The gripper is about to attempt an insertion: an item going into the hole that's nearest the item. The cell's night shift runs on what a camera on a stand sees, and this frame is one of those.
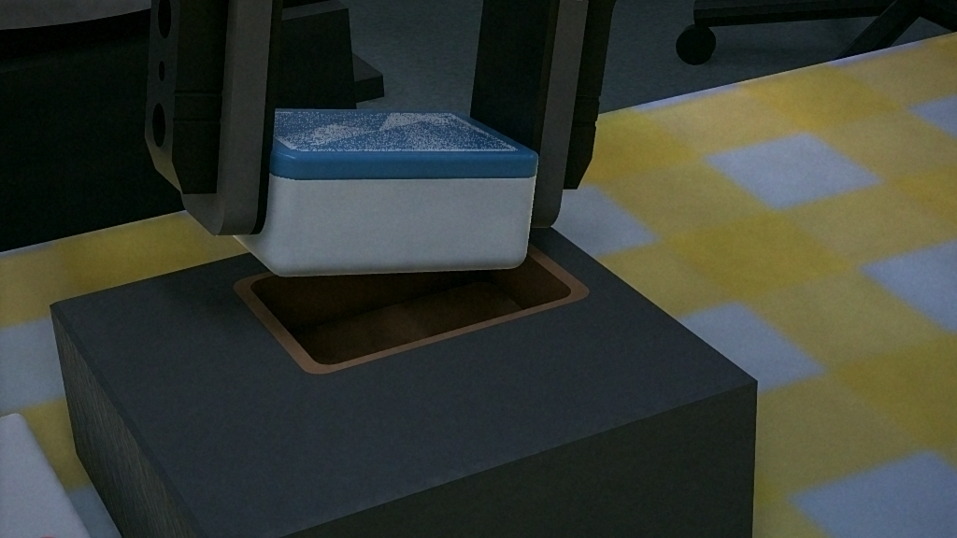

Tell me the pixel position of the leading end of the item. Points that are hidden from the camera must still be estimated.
[367, 247]

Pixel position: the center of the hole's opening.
[409, 288]

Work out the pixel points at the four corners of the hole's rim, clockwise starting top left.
[245, 283], [484, 220], [578, 294], [320, 368]

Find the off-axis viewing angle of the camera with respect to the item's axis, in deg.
74°

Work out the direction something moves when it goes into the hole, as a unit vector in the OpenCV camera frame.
[0.04, 0.89, 0.46]

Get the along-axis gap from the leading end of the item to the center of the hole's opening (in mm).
6 mm

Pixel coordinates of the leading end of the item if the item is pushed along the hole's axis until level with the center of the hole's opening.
[369, 281]

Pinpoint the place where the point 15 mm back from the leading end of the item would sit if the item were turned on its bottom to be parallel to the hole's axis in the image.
[359, 160]

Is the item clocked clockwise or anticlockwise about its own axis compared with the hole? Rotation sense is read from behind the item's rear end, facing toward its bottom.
Clockwise

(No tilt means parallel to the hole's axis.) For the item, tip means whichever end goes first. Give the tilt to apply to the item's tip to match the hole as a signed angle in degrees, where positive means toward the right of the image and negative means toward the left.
+10°

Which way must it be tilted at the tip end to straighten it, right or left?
right

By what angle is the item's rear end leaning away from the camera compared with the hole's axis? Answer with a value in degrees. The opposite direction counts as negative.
+10

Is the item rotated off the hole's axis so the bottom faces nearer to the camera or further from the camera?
Nearer

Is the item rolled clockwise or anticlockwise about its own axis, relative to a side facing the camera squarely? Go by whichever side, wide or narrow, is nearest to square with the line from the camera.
Anticlockwise

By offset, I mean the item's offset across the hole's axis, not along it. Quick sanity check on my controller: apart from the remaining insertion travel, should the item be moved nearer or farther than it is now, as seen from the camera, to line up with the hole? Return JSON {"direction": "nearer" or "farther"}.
{"direction": "nearer"}

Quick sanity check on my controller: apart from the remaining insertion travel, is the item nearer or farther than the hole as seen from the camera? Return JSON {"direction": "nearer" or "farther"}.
{"direction": "farther"}

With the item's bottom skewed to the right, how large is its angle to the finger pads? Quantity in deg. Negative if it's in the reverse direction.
0

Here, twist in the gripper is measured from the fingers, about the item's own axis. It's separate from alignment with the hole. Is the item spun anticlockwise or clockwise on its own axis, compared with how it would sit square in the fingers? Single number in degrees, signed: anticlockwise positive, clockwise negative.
0

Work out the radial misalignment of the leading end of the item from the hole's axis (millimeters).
7 mm
